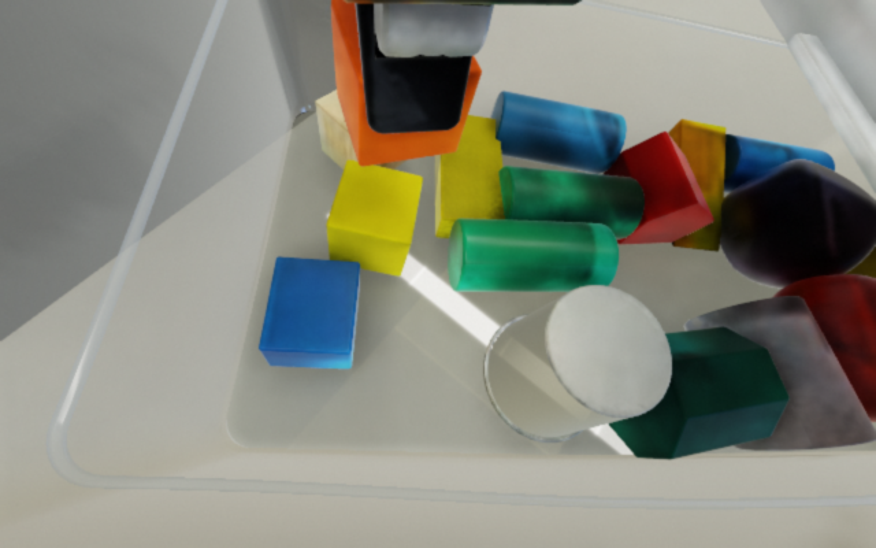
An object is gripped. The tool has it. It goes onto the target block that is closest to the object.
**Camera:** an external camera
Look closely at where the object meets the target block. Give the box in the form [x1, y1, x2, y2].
[260, 30, 530, 300]
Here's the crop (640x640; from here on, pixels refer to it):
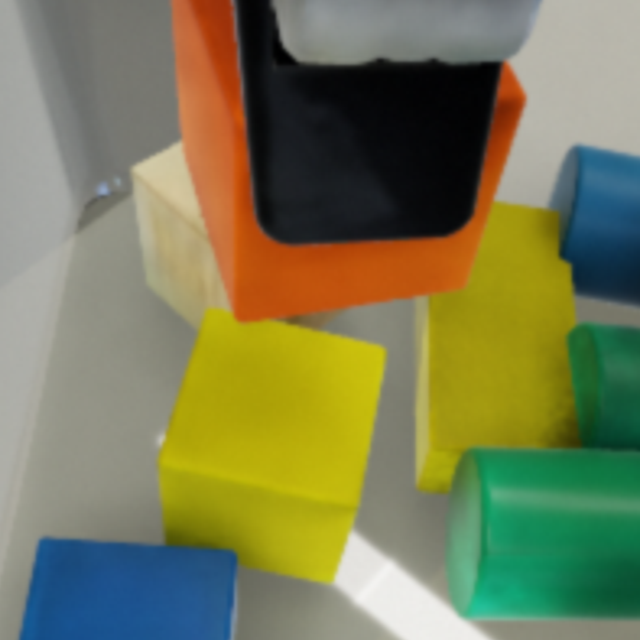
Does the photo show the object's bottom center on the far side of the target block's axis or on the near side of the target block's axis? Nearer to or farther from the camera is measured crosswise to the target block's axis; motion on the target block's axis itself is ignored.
far side
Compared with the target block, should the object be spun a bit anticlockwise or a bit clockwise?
clockwise
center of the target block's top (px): (279, 399)
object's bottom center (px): (323, 223)
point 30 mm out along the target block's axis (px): (287, 252)
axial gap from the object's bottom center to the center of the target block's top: 28 mm
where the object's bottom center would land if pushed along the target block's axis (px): (309, 359)
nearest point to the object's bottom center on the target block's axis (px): (286, 266)
